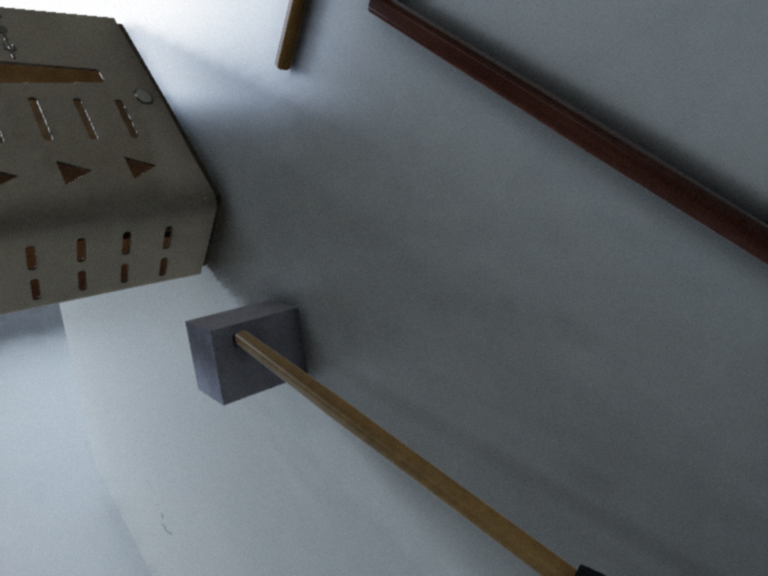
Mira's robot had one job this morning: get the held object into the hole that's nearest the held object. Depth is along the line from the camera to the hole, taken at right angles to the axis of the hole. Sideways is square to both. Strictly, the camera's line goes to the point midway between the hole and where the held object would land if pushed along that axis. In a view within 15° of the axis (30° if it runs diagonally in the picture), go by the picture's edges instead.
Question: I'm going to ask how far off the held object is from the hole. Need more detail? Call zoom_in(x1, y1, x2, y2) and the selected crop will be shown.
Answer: zoom_in(180, 270, 280, 370)
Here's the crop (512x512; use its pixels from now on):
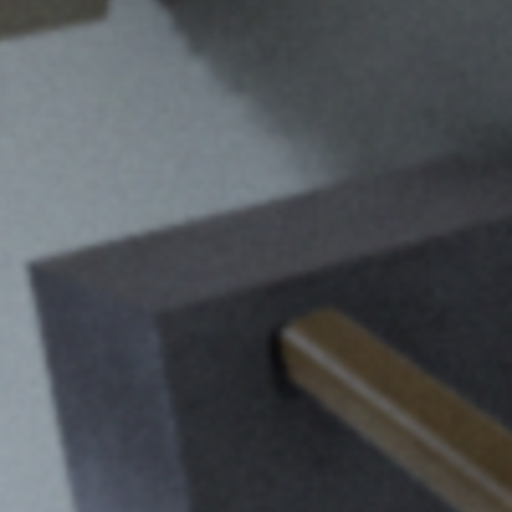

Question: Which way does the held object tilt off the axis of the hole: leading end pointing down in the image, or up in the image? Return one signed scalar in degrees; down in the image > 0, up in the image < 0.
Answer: -7

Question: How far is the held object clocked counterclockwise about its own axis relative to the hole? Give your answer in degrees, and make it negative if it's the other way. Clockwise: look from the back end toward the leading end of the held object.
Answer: 8

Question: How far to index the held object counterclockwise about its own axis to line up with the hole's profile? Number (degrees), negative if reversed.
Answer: -8

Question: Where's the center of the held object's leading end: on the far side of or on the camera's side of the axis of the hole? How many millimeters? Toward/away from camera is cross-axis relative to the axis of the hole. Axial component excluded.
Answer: 6.3 mm to the camera's side

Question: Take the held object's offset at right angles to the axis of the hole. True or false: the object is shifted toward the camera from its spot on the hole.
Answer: True

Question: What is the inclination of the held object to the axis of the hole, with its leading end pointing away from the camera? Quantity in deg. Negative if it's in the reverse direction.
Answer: 2

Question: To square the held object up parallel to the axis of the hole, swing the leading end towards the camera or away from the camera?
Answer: towards
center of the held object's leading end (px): [313, 344]
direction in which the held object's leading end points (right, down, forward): [-0.56, -0.18, 0.81]
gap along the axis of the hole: 12.5 mm
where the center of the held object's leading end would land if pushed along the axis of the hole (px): [257, 323]
